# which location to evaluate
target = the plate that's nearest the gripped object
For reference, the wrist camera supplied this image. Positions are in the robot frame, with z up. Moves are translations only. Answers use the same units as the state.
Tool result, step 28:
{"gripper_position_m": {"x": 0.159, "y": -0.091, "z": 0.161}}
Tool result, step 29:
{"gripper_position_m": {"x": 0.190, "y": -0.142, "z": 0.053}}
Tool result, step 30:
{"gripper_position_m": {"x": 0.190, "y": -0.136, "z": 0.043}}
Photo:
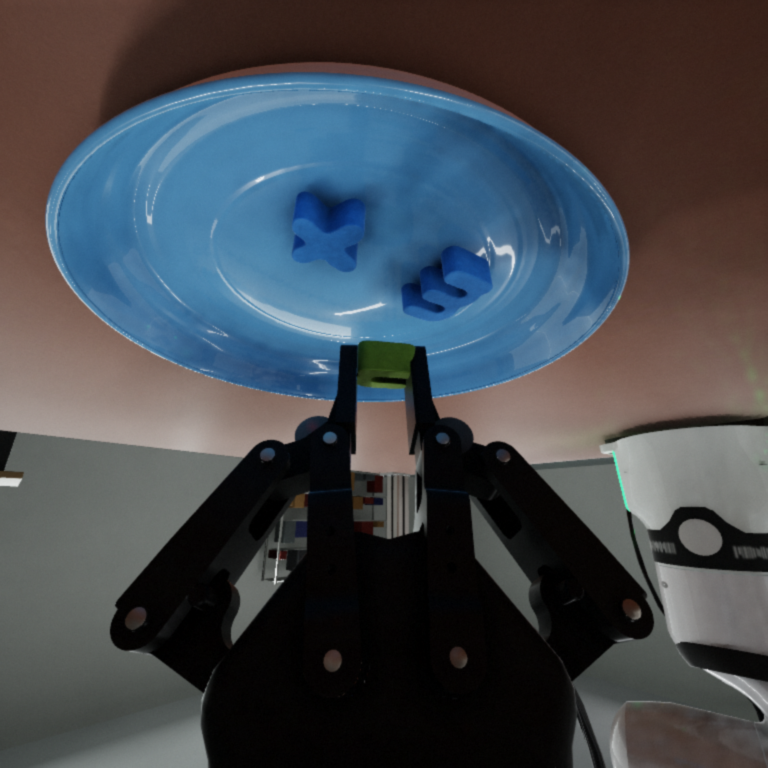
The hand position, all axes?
{"x": 0.190, "y": -0.136, "z": 0.043}

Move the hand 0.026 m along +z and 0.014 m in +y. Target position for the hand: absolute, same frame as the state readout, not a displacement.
{"x": 0.190, "y": -0.122, "z": 0.069}
